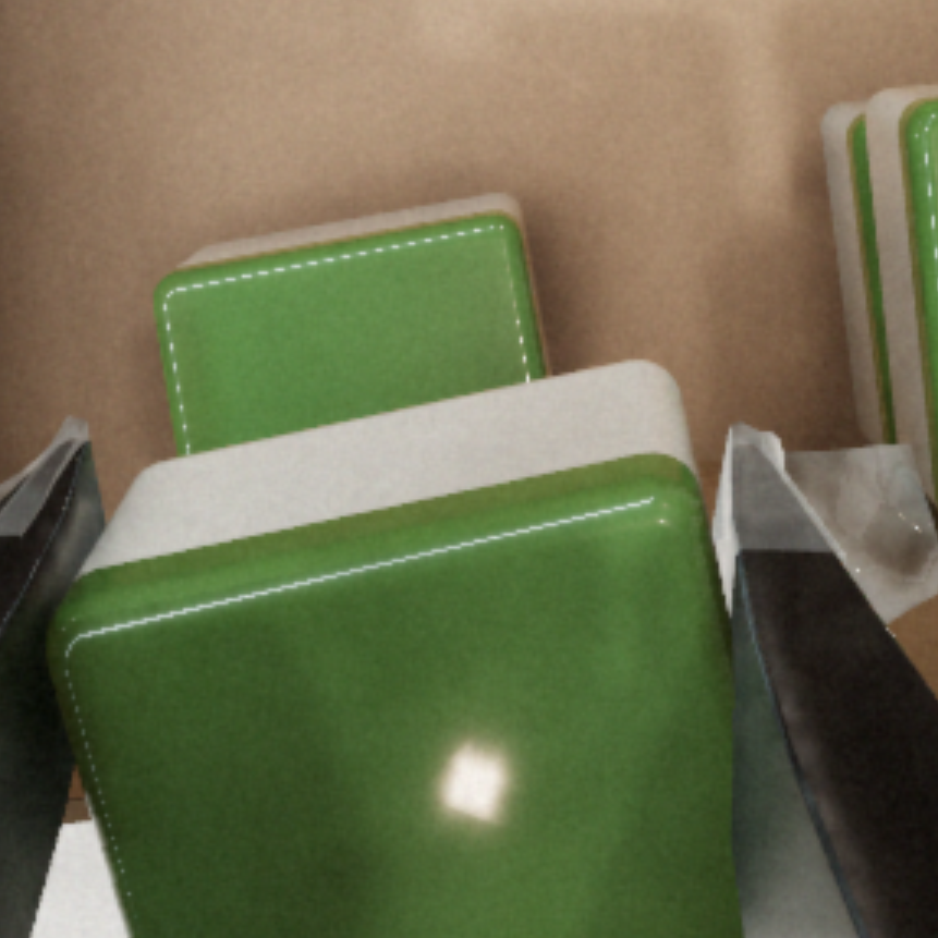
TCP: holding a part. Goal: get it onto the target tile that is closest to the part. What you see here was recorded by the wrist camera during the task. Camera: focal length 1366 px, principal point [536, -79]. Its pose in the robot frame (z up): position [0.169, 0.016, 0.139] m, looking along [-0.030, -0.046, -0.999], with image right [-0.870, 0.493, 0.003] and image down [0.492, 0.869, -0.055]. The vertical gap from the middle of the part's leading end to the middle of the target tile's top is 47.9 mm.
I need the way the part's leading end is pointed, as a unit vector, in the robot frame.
[-0.09, -0.13, -0.99]
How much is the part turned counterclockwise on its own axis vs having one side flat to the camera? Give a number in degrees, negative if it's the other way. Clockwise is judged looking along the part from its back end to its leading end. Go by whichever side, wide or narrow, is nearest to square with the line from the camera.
20.6
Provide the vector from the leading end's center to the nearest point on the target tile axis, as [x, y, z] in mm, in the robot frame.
[10.5, -8.7, 0.0]
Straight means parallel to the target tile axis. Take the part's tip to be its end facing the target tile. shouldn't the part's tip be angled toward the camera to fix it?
no
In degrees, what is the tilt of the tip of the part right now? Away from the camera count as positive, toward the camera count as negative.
-9.1°
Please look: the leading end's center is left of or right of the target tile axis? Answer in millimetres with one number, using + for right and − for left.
14
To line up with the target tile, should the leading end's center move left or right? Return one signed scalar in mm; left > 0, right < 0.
14
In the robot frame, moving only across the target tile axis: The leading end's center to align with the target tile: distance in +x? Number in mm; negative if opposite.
10
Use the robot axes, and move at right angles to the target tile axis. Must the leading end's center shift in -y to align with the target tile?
Yes
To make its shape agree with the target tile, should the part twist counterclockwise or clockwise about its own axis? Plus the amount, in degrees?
Clockwise, 3.0 deg
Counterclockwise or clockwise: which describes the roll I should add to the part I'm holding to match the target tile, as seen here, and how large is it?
Clockwise, 3.0°.
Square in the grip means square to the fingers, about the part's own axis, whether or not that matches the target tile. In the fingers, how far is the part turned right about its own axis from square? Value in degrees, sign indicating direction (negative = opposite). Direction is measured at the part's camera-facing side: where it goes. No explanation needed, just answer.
-12.5
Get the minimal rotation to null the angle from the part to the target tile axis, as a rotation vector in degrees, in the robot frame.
[8, -5, 0]
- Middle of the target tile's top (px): [355, 389]
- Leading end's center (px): [444, 591]
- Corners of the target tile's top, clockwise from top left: [146, 281], [516, 216], [565, 497], [190, 564]
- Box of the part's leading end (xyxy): [133, 344, 752, 827]
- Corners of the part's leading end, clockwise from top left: [133, 459], [665, 344], [752, 721], [233, 827]
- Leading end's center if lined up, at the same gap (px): [278, 560]
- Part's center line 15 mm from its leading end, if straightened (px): [431, 685]
